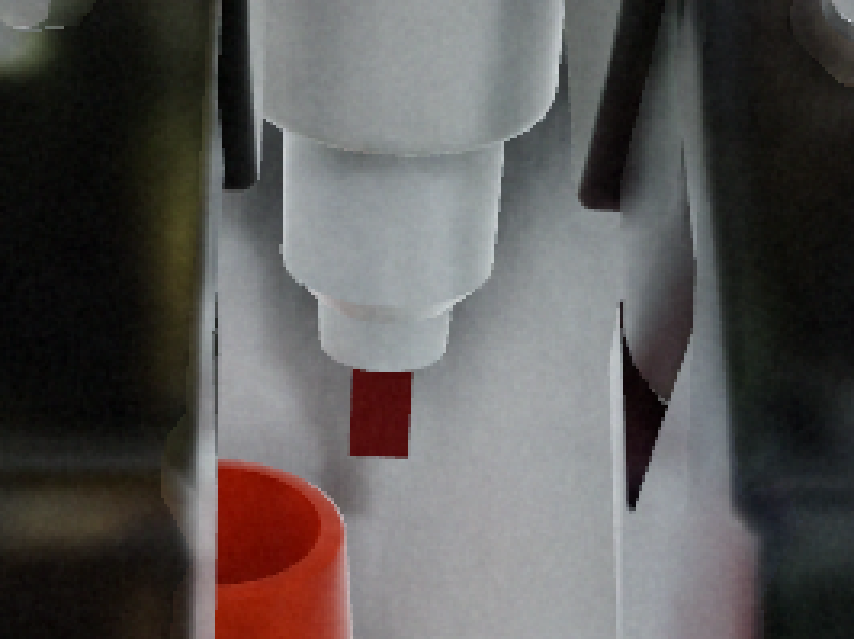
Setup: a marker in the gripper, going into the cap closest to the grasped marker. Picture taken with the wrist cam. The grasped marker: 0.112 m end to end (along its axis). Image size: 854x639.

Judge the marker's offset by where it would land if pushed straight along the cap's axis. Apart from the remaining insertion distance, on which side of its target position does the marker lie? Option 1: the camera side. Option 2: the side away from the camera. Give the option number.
2
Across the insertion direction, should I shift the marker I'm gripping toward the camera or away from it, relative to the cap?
I should shift it toward the camera.
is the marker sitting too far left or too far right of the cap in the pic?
too far right
